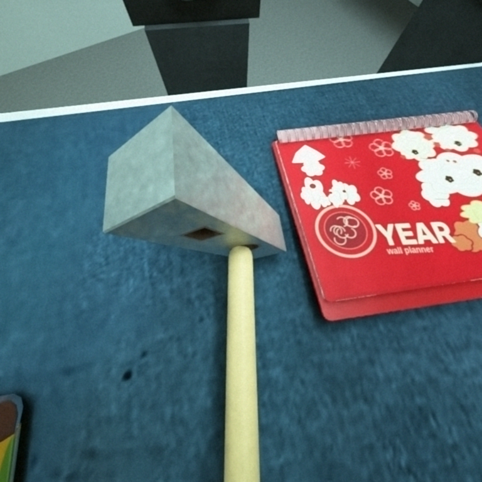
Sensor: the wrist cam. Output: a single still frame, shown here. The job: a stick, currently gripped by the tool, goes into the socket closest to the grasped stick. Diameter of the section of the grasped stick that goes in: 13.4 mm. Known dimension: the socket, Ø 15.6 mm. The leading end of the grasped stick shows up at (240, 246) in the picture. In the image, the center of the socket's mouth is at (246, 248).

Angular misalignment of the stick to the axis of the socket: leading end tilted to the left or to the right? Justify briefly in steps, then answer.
Leading end at (240, 246)
50 mm back along its center line: (241, 345)
If it were straight, that would be at (254, 345)
The difference has a component of 13.1 px to the left
At about 2.04 px/mm, that's 13.1 / 2.04 = 6.4 mm
Its rear end leans asin(6.4 / 50) = 7° that way, so its leading end points to the right
Answer: Right
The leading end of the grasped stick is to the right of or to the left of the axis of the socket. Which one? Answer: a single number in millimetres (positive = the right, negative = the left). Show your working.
Leading end at (240, 246), socket at (246, 248)
Gap along the axis ≈ 0.1 mm
Pushed straight in, it lands at (240, 246)
Its miss has a component of 5.3 px to the left
Scale that way ≈ 1.72 px/mm
Offset = 5.3 / 1.72 = 3.1 mm
Answer: -3.1
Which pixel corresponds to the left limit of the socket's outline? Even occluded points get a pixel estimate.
(233, 249)
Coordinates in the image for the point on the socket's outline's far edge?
(246, 250)
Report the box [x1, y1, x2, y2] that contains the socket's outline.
[233, 244, 259, 251]
